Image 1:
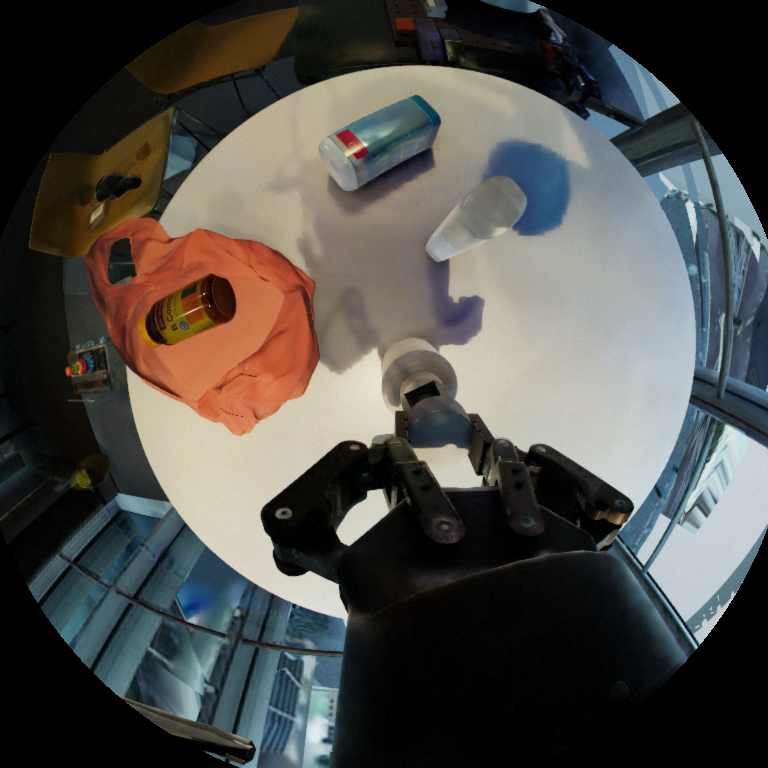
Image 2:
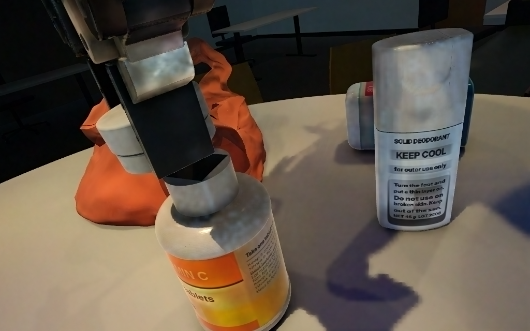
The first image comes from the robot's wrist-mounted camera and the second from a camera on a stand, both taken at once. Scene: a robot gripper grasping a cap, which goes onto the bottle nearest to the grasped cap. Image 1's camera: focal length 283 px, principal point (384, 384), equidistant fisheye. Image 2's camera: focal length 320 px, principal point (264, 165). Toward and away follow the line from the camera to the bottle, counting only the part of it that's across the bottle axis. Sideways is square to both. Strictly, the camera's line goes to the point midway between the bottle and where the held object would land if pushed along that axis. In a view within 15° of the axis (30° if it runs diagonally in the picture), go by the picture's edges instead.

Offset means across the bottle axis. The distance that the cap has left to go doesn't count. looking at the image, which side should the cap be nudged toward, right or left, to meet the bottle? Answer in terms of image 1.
left

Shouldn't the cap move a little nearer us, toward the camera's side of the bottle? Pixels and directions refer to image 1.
Yes

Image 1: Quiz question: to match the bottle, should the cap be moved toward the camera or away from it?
Toward it

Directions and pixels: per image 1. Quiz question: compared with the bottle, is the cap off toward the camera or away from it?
Away from it

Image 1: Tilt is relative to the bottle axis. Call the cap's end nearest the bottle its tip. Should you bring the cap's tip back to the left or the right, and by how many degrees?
The left, 4.6°

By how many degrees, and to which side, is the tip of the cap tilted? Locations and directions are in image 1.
4.6° to the right

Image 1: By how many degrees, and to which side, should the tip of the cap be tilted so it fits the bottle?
4.6° to the left

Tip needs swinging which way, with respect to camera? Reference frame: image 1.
Away from the camera.
